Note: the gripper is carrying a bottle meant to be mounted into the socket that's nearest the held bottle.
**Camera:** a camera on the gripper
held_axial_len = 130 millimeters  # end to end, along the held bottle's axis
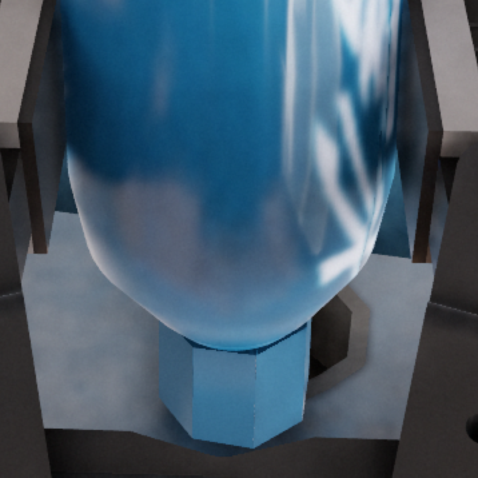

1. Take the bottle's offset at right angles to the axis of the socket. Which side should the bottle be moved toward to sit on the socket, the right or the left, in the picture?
right
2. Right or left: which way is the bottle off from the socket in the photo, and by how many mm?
Left, 6.2 mm
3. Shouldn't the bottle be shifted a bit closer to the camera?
No
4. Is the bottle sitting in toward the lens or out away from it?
in
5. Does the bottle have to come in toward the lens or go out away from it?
out
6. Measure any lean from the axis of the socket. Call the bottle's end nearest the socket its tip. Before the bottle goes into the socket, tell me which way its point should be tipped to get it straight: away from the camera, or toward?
Away
